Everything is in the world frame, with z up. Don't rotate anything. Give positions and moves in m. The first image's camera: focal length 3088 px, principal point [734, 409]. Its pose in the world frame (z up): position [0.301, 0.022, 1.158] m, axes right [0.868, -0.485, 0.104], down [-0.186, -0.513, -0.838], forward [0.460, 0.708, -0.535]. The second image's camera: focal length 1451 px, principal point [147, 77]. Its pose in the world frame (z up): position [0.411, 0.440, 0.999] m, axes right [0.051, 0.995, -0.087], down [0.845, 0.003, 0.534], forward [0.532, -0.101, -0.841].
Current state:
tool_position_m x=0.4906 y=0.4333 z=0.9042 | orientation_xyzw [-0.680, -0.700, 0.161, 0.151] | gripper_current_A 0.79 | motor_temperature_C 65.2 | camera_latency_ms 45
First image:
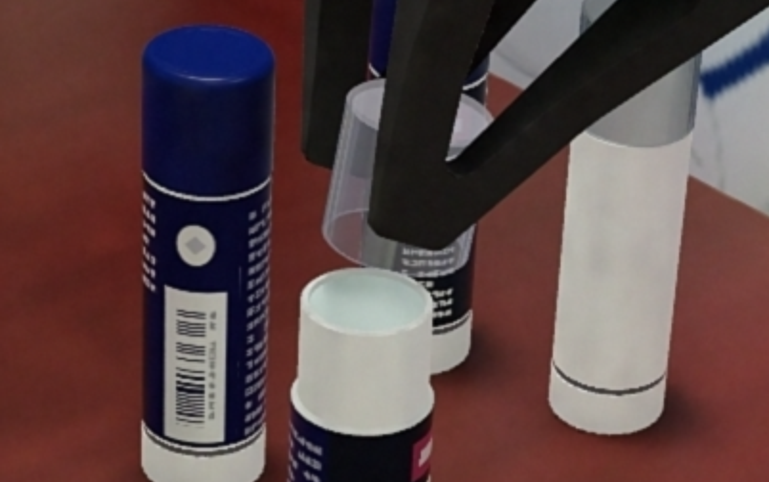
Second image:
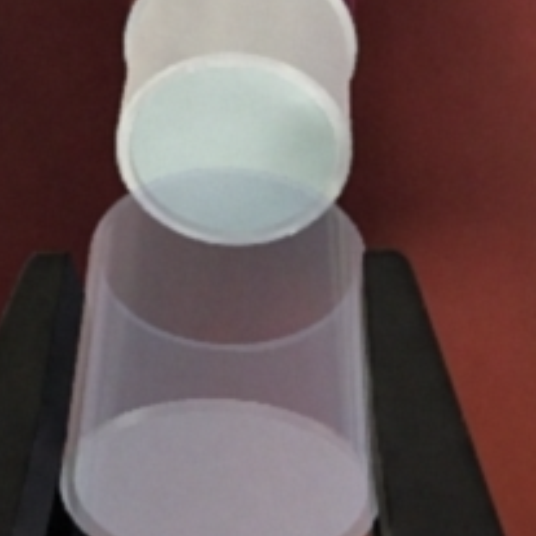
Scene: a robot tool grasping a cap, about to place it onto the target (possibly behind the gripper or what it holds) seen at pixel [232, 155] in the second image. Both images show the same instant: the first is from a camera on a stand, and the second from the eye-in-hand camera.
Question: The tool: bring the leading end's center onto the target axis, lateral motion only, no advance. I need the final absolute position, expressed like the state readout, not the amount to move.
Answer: x=0.4860 y=0.4335 z=0.9042

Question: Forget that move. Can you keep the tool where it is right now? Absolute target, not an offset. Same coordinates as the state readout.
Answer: x=0.4906 y=0.4333 z=0.9042
